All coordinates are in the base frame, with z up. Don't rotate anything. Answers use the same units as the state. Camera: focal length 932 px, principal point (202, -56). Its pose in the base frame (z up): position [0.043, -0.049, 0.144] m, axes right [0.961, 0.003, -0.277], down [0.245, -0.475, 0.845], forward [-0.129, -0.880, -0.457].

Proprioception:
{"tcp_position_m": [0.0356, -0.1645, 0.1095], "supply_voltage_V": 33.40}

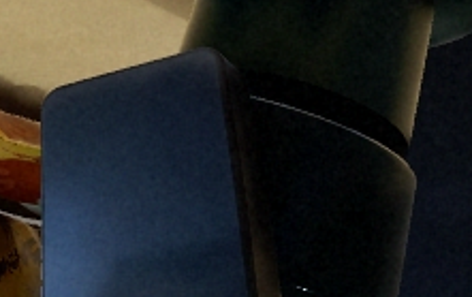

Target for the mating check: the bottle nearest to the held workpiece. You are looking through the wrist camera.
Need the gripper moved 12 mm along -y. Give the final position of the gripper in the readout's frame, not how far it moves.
[0.0356, -0.1765, 0.1095]
